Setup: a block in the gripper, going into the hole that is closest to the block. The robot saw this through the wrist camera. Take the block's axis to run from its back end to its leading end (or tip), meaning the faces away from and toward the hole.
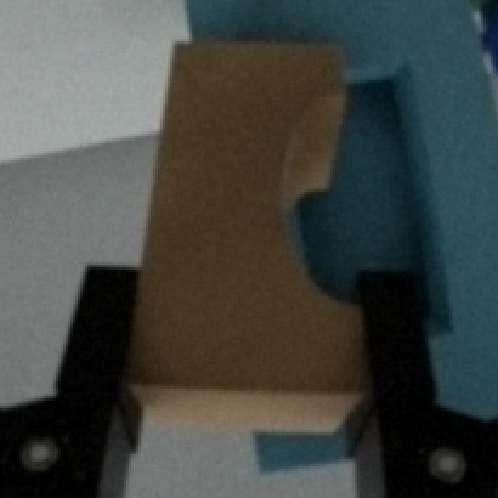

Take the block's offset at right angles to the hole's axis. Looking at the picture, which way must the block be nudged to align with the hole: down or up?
Up
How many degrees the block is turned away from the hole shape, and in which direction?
11° clockwise
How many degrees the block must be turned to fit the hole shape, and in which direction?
11° counterclockwise
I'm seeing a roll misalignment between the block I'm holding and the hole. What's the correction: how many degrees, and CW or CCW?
11° CCW
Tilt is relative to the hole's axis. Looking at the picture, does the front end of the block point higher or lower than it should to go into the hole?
lower
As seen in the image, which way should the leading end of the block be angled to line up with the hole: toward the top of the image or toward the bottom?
top
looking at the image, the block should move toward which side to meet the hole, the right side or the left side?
the right side
